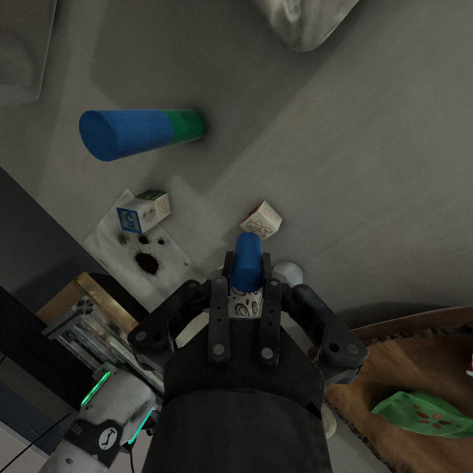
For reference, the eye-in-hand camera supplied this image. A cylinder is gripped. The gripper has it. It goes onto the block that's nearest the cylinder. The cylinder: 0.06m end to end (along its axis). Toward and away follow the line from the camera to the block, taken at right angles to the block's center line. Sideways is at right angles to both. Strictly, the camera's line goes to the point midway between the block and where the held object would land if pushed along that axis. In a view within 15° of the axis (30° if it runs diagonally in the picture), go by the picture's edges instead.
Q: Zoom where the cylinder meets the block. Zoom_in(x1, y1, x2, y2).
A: zoom_in(170, 200, 280, 310)
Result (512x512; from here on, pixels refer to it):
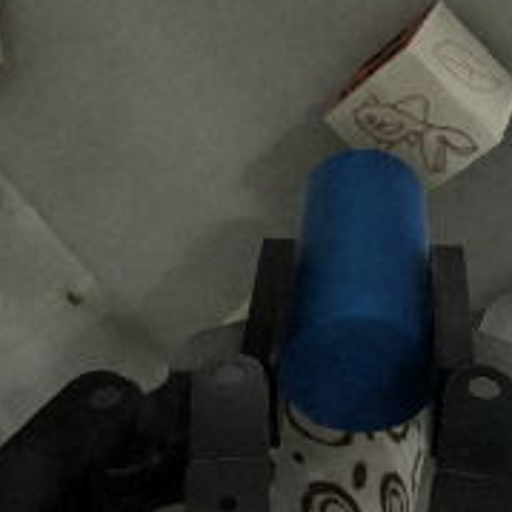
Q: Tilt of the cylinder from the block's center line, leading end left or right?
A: Left
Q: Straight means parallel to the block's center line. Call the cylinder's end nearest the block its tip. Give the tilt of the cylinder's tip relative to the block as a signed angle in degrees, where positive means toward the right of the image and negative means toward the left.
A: -14.5°
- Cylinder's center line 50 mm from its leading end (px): (358,341)
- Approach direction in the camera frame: [0.33, -0.48, 0.81]
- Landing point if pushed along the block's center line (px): (371,186)
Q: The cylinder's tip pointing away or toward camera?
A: away
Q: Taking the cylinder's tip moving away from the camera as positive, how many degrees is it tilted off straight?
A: 6.8°
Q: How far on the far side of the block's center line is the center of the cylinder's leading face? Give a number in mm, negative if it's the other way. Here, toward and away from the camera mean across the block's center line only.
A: 18.6
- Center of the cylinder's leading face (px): (363,201)
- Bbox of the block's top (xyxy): [320, 44, 500, 209]
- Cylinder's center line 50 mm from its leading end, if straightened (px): (288,333)
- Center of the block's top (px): (407,130)
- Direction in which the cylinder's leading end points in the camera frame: [0.06, -0.51, 0.86]
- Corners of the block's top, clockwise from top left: (320,119), (408,44), (500,142), (407,209)
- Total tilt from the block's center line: 16.0°
